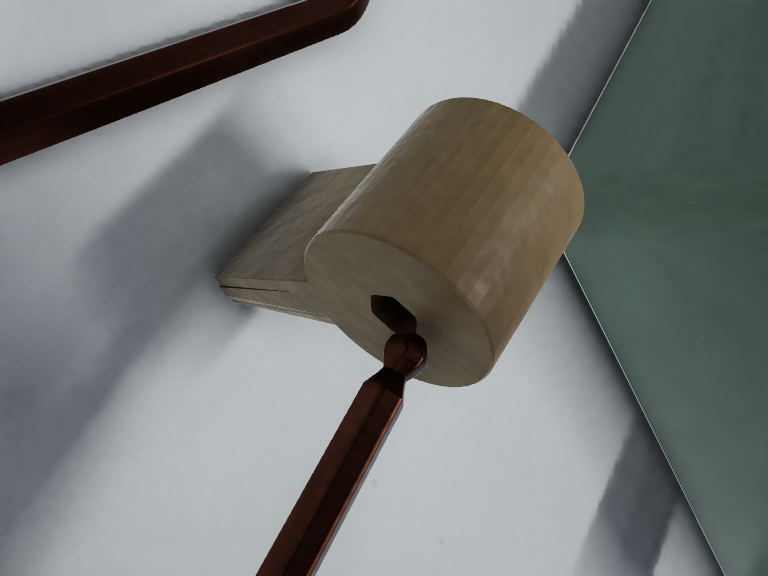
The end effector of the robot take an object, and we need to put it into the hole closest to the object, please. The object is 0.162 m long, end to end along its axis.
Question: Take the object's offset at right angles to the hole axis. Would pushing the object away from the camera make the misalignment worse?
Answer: No

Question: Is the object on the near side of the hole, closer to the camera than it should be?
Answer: Yes

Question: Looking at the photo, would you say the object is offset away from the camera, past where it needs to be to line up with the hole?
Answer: No

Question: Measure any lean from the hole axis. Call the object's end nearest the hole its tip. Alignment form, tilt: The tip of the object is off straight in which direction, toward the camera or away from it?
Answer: The tip is off straight by 5° toward the camera.

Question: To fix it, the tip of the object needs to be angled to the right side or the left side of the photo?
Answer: It needs to be angled to the right side.

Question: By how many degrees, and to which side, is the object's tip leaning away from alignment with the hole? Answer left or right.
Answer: 6 degrees, left

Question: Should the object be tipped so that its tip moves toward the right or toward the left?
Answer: Its tip should move toward the right.

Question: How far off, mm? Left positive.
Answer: -5.7 mm

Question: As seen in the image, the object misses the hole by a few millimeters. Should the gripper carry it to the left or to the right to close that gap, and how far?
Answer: To the left, 5.7 mm

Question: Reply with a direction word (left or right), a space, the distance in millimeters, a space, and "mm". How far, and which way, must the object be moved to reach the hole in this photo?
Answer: left 5.7 mm
